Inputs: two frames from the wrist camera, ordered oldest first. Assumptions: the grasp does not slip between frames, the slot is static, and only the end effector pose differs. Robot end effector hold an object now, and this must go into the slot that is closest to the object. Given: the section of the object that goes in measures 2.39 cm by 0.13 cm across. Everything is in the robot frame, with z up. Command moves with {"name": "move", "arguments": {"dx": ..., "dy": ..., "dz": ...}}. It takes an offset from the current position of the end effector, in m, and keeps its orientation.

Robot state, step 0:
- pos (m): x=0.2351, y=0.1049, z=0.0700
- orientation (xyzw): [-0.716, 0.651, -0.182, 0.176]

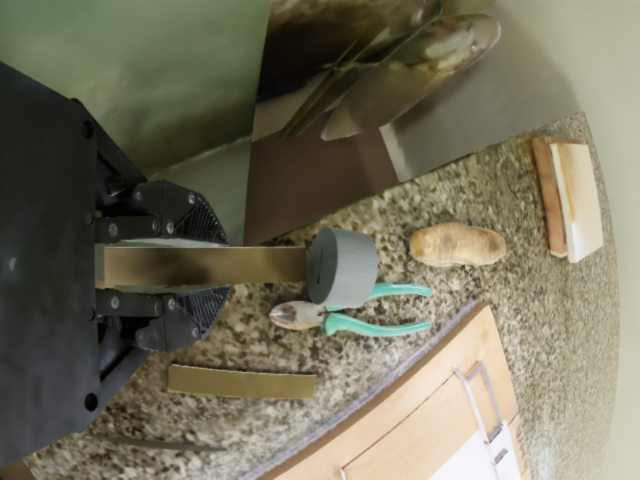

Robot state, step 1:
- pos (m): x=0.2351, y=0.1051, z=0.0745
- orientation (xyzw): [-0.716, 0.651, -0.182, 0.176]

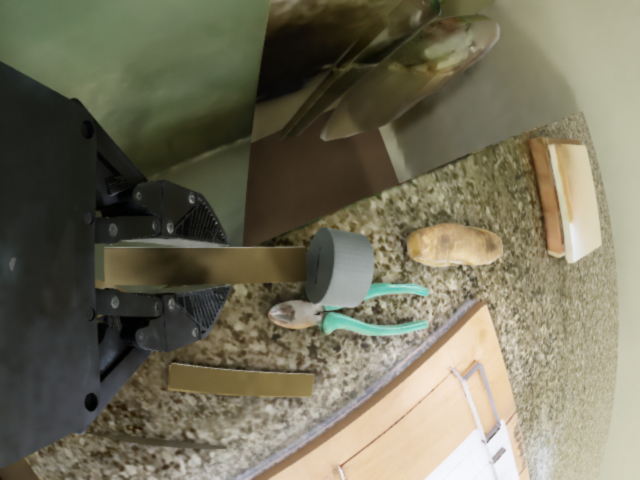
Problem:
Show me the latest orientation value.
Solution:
[-0.716, 0.651, -0.182, 0.176]
